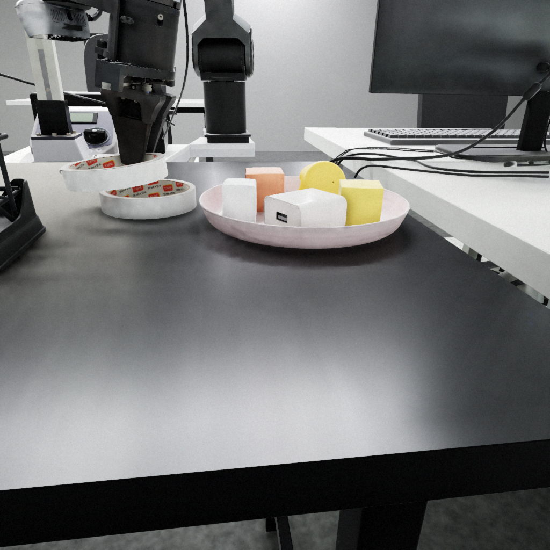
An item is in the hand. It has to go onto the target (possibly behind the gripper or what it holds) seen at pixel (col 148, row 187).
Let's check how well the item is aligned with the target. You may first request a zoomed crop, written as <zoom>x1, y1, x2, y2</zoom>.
<zoom>0, 0, 300, 300</zoom>
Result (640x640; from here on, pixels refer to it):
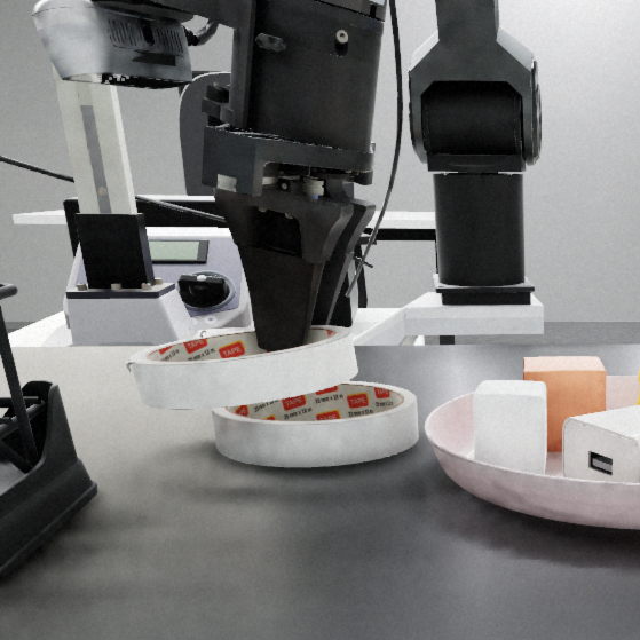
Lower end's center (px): (253, 384)
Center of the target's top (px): (316, 400)
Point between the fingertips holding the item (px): (285, 345)
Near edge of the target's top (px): (322, 423)
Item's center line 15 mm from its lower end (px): (245, 350)
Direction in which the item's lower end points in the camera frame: [0.08, 0.91, 0.41]
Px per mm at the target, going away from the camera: 0.5

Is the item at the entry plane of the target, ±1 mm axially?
No
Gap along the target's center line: 9.3 mm
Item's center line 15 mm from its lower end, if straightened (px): (248, 350)
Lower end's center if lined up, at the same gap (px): (314, 379)
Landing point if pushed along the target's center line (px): (255, 405)
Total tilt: 6°
